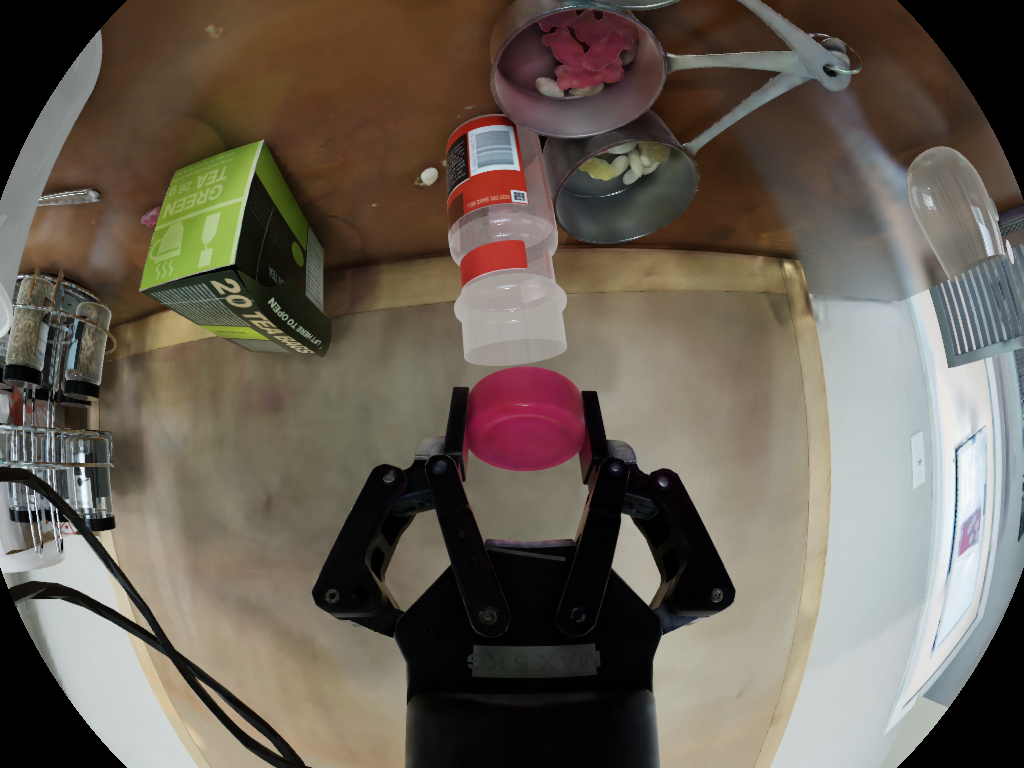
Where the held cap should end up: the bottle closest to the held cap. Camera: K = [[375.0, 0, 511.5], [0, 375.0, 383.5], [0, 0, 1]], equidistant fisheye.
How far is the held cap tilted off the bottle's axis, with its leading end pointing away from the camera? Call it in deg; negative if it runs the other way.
34
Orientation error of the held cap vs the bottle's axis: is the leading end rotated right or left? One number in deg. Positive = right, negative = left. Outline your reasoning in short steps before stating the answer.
Leading end at (524, 407)
20 mm back along its center line: (525, 443)
If it were straight, that would be at (529, 450)
The difference has a component of 3.4 px left
At about 2.28 px/mm, that's 3.4 / 2.28 = 1.5 mm
Its rear end leans asin(1.5 / 20) = 4° that way, so its leading end points right
Final answer: 4
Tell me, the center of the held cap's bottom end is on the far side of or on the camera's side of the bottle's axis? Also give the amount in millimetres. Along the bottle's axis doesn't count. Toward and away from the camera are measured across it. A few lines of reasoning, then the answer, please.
Leading end at (524, 407), bottle at (511, 314)
Gap along the axis ≈ 41.1 mm
Pushed straight on, it lands at (515, 321)
Its miss has a component of 7.7 px away from the camera
Scale that way ≈ 0.71 px/mm
Offset = 7.7 / 0.71 = 10.8 mm
Final answer: 10.8 mm to the far side
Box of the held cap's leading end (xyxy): [467, 366, 582, 439]
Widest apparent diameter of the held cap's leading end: 115 px
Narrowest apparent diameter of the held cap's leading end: 73 px
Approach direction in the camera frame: [-0.10, -0.98, 0.16]
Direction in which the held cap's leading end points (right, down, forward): [0.01, -0.73, 0.68]
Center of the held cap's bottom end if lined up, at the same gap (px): (521, 405)
